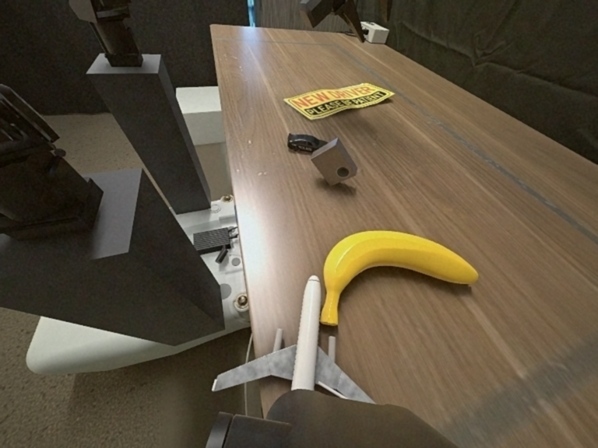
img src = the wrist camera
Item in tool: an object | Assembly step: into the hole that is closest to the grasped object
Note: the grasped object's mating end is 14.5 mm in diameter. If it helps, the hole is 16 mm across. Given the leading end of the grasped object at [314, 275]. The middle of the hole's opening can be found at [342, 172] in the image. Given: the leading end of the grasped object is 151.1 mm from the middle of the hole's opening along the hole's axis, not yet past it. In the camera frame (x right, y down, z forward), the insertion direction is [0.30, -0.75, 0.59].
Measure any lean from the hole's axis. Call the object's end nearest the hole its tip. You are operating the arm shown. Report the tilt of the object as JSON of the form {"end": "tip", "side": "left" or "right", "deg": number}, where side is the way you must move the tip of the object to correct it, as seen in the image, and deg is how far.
{"end": "tip", "side": "right", "deg": 10}
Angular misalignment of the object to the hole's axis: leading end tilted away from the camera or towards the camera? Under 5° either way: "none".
none
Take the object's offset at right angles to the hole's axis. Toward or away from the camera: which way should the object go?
Toward the camera
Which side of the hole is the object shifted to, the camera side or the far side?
The far side, 7 mm.
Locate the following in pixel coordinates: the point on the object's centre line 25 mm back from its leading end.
[311, 303]
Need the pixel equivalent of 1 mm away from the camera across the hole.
0.6
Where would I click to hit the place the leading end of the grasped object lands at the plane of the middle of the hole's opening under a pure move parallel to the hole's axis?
[342, 176]
